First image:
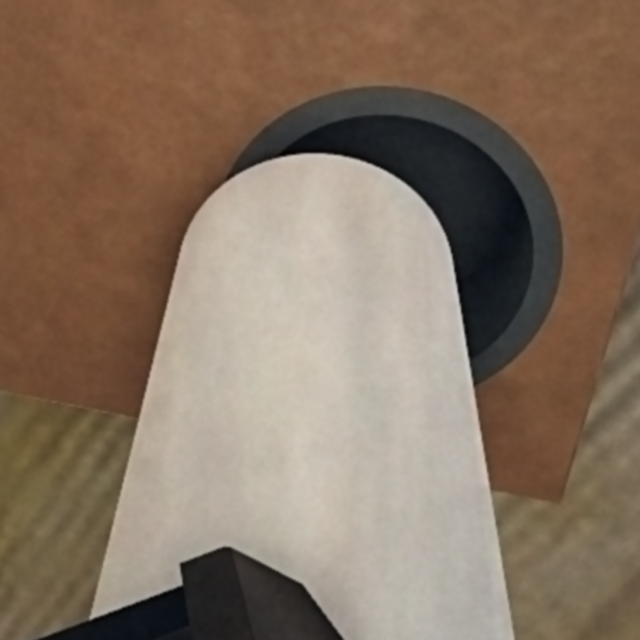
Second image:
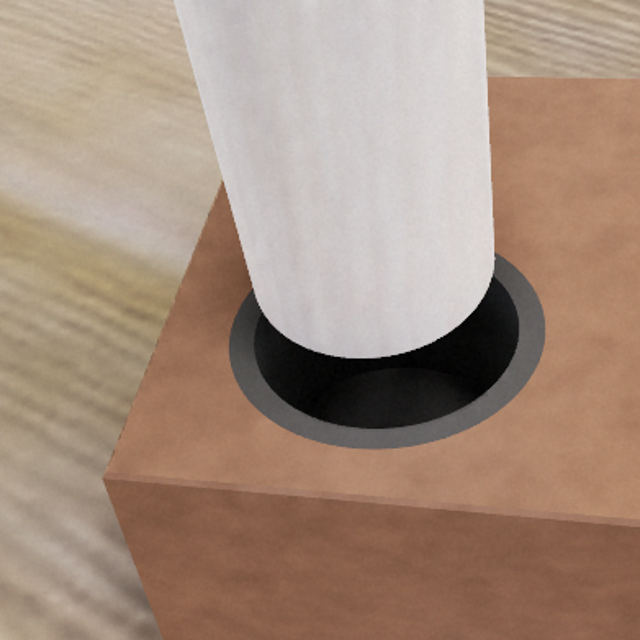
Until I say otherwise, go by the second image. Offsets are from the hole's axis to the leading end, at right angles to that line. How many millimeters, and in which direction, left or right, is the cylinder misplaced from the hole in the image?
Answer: 0.7 mm, left
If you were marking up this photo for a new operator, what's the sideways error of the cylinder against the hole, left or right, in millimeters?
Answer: Left, 0.7 mm
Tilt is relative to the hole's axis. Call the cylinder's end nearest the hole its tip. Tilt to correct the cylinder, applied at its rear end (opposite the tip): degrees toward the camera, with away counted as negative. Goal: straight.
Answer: -6.1°
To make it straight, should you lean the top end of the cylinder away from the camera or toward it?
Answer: away
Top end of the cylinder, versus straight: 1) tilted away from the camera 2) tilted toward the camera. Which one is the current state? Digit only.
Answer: 2
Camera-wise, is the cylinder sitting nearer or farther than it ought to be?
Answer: farther
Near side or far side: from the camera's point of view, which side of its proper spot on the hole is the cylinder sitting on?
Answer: Far side
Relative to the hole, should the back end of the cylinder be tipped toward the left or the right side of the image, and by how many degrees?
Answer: Toward the right side, 1.9 degrees
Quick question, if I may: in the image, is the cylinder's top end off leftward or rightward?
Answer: It is off 1.9° leftward.
